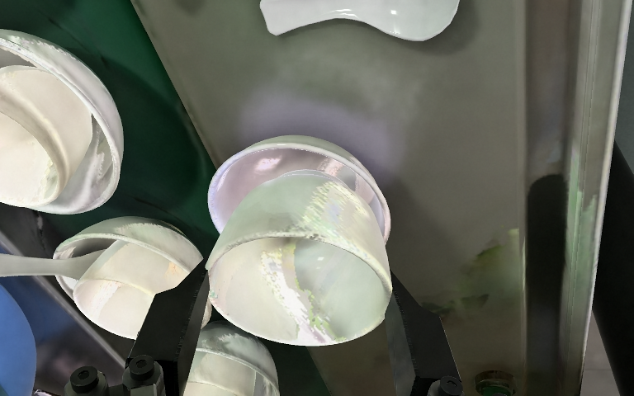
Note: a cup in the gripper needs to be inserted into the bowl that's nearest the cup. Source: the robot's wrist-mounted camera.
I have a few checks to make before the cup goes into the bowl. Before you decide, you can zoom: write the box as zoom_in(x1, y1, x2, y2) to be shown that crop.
zoom_in(140, 0, 520, 380)
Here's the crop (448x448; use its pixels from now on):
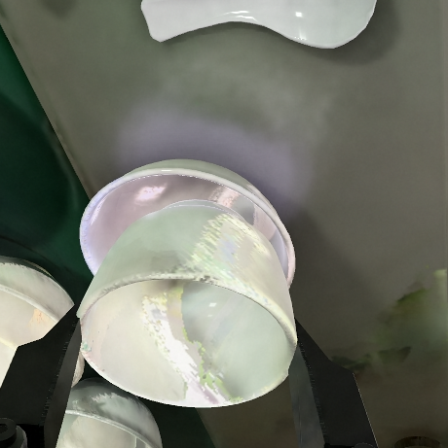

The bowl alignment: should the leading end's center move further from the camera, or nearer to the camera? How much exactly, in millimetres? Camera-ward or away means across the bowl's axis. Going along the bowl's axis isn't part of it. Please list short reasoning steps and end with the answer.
Leading end at [200, 241], bowl at [184, 259]
Gap along the axis ≈ 4.0 mm
Pushed straight in, it lands at [202, 234]
Its miss has a component of 29.1 px nearer to the camera
Scale that way ≈ 1.81 px/mm
Offset = 29.1 / 1.81 = 16.1 mm
Answer: Further, 16.1 mm

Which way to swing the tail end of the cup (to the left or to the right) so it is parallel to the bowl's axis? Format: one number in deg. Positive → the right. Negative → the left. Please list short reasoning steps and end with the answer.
Leading end at [200, 241]
50 mm back along its center line: [184, 350]
If it were straight, that would be at [173, 346]
The difference has a component of 11.7 px to the right
At about 3.17 px/mm, that's 11.7 / 3.17 = 3.7 mm
Its tail end leans asin(3.7 / 50) = 4° that way, so its leading end points to the left
Answer: -4

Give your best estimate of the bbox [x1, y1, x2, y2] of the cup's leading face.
[145, 198, 255, 278]

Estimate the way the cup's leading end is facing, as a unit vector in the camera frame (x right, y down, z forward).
[0.09, -0.68, 0.73]

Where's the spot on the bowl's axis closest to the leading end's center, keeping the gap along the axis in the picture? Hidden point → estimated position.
[182, 266]

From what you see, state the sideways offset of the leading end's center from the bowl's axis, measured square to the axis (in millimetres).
16.6 mm
